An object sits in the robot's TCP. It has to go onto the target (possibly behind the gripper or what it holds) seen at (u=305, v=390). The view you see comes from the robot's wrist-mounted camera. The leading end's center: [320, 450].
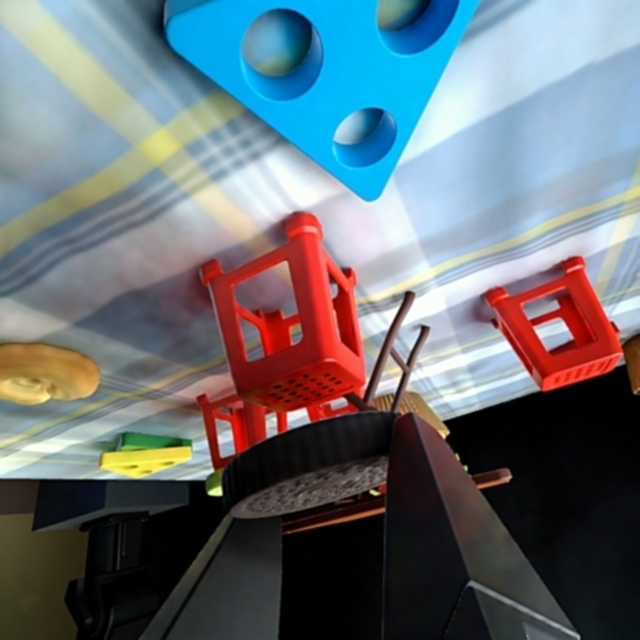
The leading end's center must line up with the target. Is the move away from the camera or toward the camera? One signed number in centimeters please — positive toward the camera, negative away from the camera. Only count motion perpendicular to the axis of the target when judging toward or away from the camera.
-0.60

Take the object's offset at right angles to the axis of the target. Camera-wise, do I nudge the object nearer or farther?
farther

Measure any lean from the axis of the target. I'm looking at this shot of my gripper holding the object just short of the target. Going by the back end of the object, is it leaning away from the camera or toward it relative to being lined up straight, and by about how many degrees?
Toward the camera, 3.6°

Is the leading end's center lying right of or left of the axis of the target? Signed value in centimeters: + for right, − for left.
0.07

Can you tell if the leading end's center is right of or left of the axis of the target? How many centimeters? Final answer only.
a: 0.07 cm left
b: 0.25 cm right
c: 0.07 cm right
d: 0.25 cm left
c

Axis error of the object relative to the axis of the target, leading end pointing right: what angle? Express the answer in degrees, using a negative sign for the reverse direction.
-3.2

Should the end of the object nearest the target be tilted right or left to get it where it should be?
right
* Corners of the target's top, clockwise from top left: [229, 396], [333, 356], [371, 386], [286, 415]
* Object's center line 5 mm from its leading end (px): [326, 472]
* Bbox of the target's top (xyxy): [229, 356, 371, 415]
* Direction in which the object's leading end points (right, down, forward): [-0.25, -0.80, 0.54]
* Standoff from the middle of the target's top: 1.70 cm
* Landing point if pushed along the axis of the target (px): [307, 382]
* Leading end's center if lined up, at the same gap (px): [318, 455]
